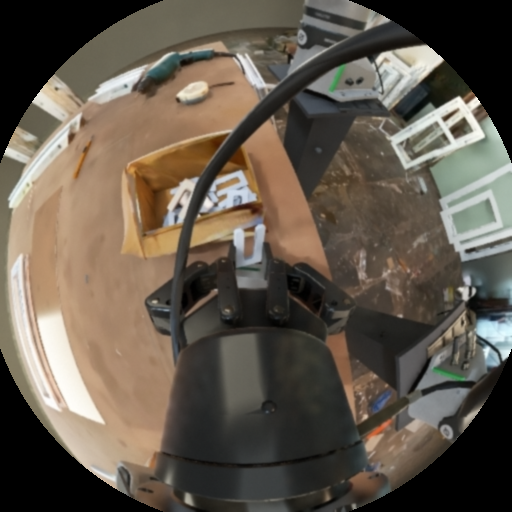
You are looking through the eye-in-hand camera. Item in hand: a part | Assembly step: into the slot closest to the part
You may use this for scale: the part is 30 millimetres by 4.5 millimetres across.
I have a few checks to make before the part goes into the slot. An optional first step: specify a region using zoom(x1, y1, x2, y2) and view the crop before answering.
zoom(200, 210, 300, 310)
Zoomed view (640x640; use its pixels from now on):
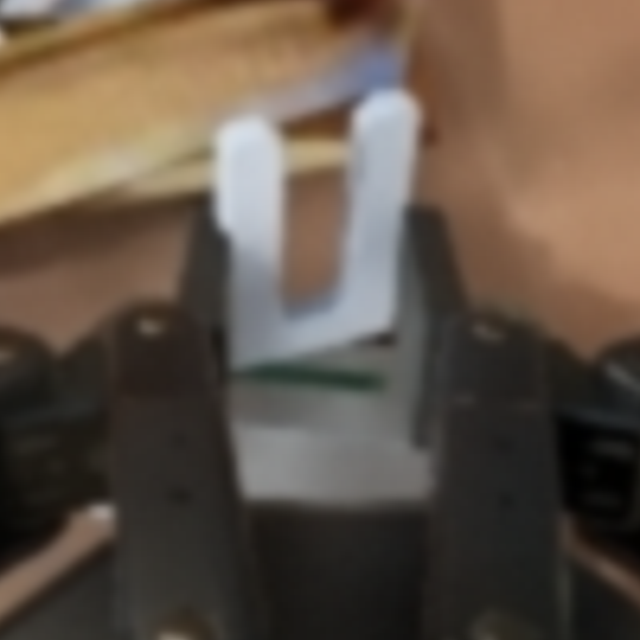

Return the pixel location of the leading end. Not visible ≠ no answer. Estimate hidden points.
(306, 343)

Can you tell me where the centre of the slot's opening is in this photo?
(283, 374)

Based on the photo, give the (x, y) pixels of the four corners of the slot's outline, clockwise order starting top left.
(201, 358), (369, 374), (367, 390), (196, 372)

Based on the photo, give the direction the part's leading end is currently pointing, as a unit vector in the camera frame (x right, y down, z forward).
[-0.07, 0.68, 0.73]

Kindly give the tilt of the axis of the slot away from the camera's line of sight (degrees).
58 degrees

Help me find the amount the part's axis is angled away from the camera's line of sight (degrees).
41 degrees

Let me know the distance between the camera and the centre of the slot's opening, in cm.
21.5 cm

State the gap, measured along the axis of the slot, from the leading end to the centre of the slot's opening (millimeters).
10.1 mm

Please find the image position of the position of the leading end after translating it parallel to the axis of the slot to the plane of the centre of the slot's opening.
(304, 392)

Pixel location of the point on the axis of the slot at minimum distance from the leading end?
(285, 325)

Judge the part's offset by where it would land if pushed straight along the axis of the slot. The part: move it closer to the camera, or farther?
Farther

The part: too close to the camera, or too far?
Too close

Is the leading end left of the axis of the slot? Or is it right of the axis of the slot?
right

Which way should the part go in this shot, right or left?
It should go left.

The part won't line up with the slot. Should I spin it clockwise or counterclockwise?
Spin it 28° clockwise.

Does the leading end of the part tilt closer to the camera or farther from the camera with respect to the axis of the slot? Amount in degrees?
farther, 19 degrees

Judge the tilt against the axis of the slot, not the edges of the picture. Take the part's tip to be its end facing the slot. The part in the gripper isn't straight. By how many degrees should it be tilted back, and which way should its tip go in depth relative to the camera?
19°, tip toward the camera

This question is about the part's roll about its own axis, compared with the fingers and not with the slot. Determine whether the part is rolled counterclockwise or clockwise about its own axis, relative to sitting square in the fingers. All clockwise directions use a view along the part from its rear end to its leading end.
counterclockwise
